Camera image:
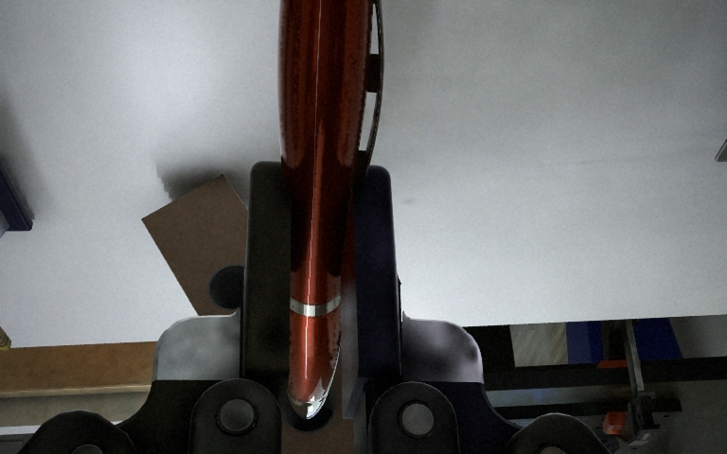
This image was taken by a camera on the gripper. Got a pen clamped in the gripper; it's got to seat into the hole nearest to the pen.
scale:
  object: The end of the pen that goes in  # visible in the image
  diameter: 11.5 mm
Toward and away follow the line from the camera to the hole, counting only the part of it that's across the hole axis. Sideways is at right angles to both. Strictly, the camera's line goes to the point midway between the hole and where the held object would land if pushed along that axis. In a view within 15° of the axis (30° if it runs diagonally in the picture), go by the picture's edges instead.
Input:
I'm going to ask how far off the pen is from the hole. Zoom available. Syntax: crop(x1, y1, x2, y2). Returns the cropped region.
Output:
crop(220, 294, 380, 454)
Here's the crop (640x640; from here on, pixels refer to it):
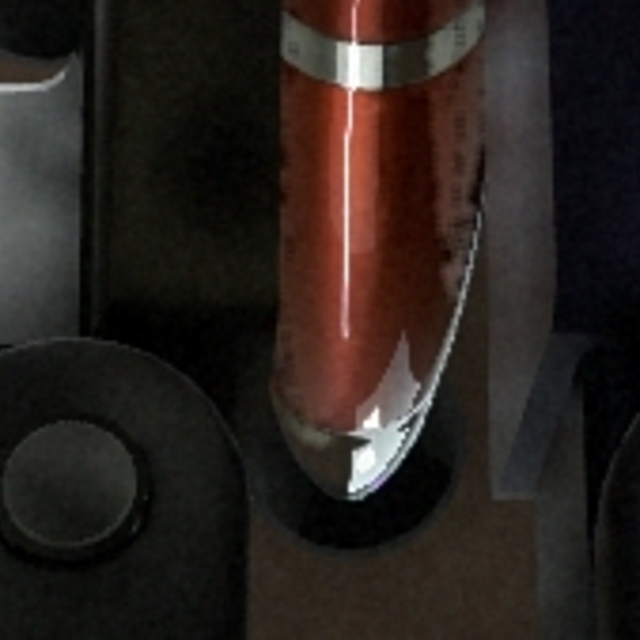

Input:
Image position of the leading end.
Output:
(347, 472)

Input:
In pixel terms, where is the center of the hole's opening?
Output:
(353, 446)

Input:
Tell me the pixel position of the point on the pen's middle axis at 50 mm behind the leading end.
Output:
(362, 18)

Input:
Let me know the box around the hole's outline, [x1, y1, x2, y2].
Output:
[250, 346, 456, 548]

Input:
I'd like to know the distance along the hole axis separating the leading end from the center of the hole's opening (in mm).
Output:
3.1 mm

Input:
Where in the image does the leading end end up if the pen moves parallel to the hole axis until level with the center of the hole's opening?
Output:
(353, 487)

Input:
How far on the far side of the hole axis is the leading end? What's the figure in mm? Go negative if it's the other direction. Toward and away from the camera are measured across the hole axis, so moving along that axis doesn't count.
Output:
-2.4

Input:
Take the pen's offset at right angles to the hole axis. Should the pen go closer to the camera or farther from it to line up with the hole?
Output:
Farther

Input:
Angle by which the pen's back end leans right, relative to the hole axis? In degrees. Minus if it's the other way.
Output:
10

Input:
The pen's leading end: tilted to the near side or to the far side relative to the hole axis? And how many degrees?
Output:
near side, 5°

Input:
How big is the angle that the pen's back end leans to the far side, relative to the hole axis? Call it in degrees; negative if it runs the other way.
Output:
5
